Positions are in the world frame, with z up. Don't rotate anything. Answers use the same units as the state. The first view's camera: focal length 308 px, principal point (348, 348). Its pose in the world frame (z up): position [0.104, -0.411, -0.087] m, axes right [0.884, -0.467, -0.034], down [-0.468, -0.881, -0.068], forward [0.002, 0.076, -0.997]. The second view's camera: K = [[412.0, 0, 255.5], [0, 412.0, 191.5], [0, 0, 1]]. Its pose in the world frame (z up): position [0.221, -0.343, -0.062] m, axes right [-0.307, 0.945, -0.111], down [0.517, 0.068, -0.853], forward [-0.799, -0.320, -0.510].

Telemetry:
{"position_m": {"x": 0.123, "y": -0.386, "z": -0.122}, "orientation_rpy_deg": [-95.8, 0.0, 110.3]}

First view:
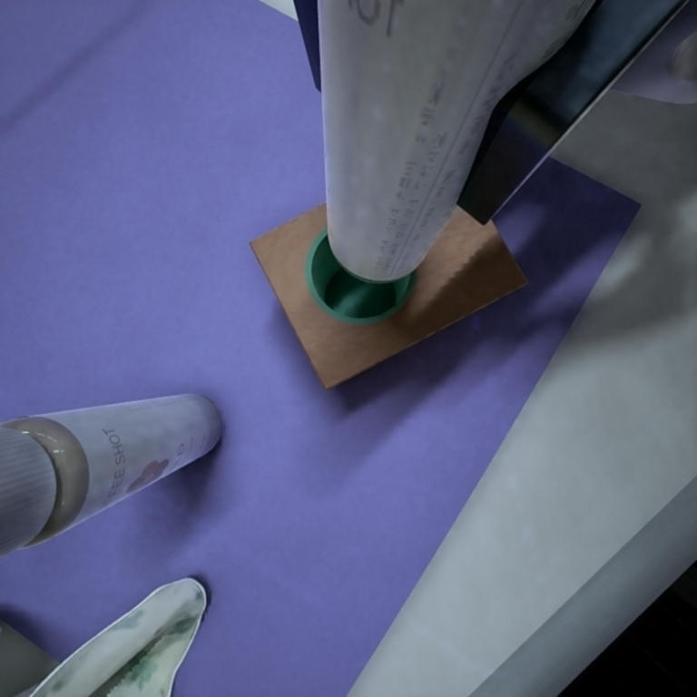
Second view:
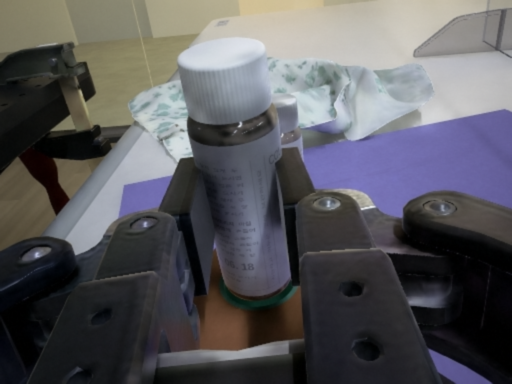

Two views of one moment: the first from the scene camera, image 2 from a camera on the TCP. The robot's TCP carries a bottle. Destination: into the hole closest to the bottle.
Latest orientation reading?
[-95.8, 0.0, 110.3]

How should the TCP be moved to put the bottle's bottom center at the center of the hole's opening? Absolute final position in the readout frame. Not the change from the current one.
{"x": 0.117, "y": -0.388, "z": -0.130}
